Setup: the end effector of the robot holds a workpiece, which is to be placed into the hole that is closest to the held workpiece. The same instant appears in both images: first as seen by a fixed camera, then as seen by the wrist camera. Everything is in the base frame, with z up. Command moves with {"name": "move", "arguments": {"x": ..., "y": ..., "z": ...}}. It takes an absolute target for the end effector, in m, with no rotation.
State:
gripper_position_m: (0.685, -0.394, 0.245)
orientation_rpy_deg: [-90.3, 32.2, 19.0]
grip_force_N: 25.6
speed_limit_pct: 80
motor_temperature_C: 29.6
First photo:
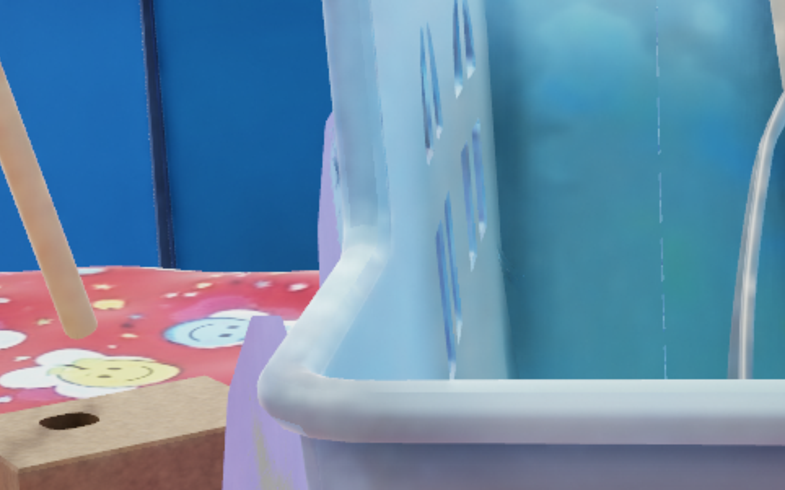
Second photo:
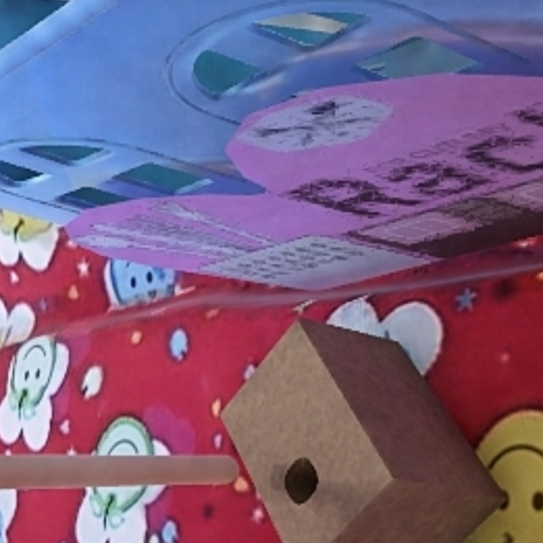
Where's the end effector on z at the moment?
0.245 m
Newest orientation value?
[-90.3, 32.2, 19.0]
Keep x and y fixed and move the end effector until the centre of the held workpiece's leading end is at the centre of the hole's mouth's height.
{"name": "move", "arguments": {"x": 0.685, "y": -0.394, "z": 0.234}}
